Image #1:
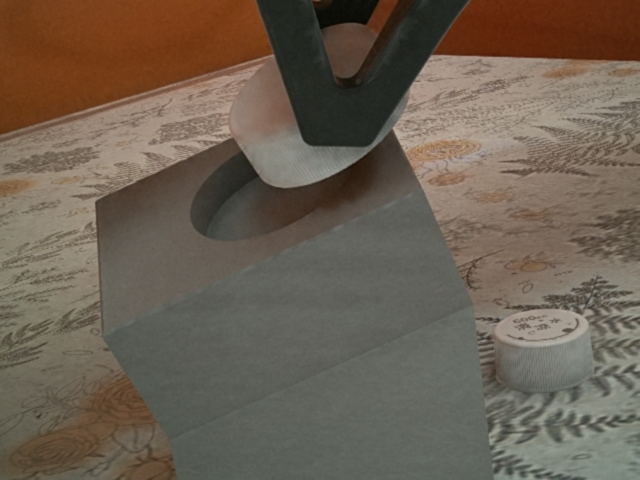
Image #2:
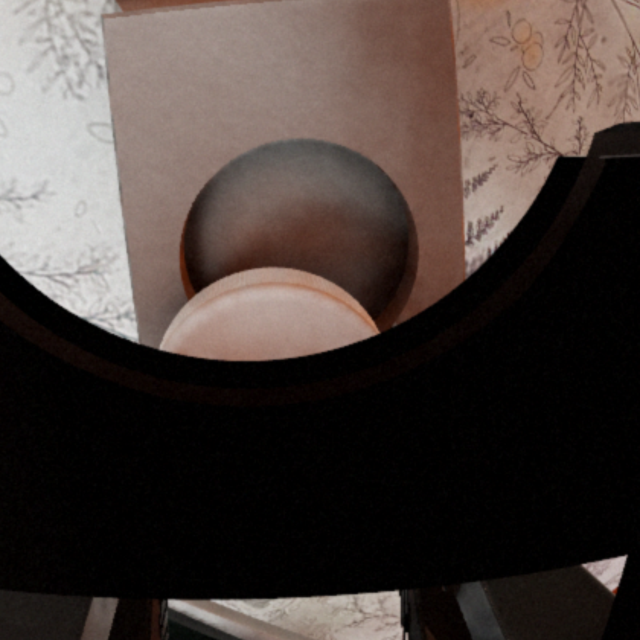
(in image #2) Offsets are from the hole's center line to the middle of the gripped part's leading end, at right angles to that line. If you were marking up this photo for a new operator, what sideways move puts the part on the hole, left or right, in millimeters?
Right, 8 mm
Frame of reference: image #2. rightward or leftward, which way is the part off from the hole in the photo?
leftward
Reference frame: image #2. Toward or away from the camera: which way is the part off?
Away from the camera
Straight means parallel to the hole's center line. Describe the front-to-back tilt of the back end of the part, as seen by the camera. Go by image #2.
Leaning toward the camera
